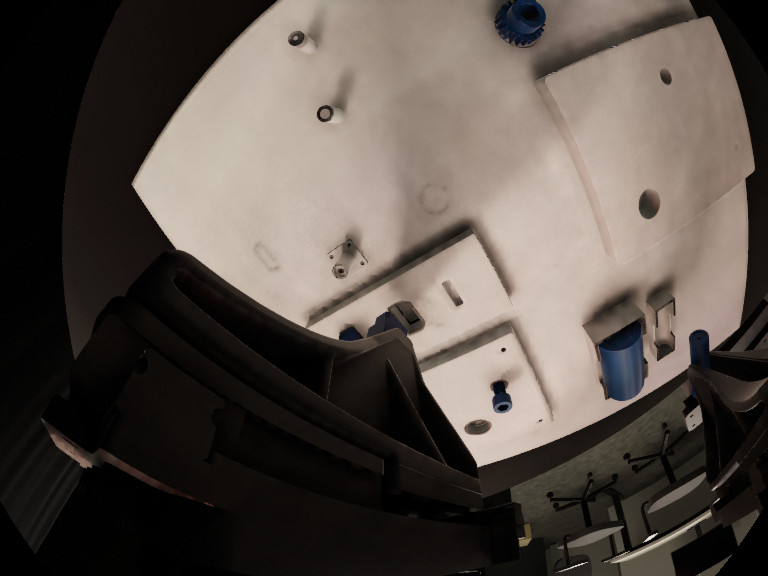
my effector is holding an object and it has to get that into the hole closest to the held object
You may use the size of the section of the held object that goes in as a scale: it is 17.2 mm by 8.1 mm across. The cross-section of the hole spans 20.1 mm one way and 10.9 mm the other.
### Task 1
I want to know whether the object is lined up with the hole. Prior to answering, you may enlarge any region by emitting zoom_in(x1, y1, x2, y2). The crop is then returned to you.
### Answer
zoom_in(330, 270, 430, 370)
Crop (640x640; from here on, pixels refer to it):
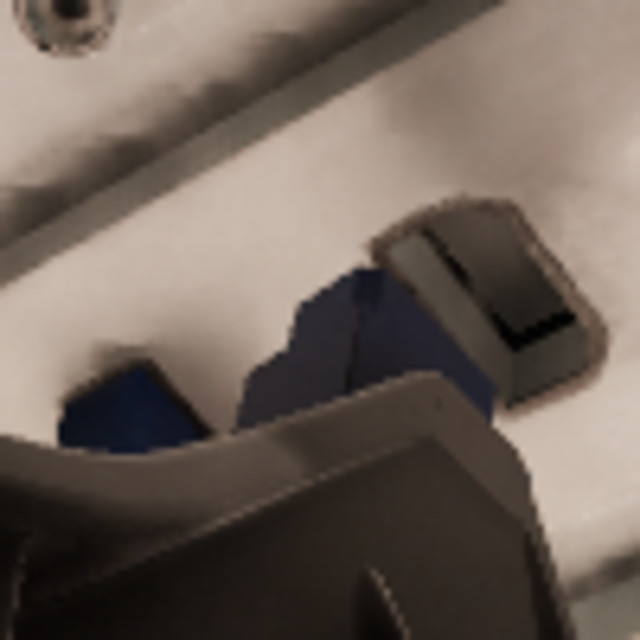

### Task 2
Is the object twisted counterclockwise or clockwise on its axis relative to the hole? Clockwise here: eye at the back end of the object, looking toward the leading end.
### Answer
counterclockwise

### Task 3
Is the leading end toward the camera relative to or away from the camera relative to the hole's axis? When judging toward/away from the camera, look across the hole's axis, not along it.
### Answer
toward

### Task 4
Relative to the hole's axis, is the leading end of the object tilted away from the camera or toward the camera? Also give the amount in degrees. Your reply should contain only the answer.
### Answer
0 degrees

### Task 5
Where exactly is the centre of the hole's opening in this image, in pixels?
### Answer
[498, 306]

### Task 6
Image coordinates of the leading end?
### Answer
[402, 352]

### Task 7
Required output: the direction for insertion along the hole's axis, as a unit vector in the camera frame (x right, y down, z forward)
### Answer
[0.12, -0.48, 0.87]

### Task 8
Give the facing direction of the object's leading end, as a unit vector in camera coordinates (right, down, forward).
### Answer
[0.11, -0.48, 0.87]

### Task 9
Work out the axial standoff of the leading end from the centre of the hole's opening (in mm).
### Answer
13.7 mm

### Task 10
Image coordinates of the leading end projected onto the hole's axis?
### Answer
[489, 399]

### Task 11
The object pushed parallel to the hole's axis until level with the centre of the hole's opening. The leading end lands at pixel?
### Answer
[417, 261]
